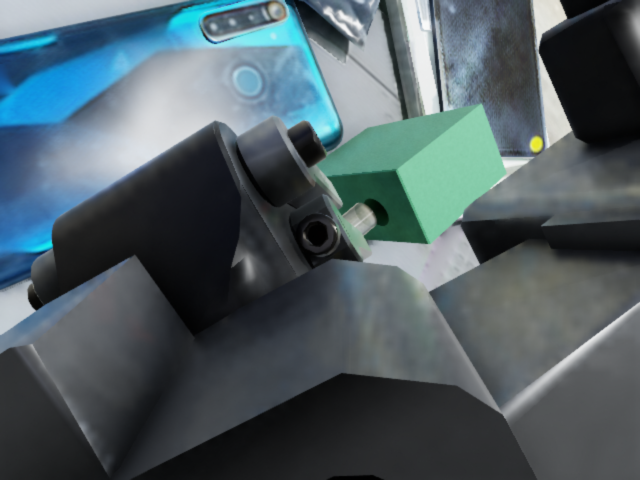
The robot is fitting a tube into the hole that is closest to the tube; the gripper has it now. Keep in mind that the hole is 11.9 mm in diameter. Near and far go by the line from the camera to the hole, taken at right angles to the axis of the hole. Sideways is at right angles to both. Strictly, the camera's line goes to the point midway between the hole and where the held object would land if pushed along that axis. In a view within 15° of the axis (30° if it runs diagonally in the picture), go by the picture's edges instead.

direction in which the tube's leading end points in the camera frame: [0.69, -0.57, 0.45]
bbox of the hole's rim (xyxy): [364, 198, 388, 226]
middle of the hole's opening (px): (376, 212)
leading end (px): (365, 214)

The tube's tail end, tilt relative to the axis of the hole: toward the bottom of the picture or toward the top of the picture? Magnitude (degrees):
down, 1.1°

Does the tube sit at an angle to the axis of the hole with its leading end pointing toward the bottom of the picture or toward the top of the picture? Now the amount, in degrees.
up, 1.1°
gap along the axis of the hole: 3 mm
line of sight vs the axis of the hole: 56.9°
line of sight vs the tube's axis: 57.9°

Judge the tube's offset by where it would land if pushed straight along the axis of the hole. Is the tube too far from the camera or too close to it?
Too far from the camera, by 2 mm.
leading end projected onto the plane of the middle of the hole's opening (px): (370, 210)
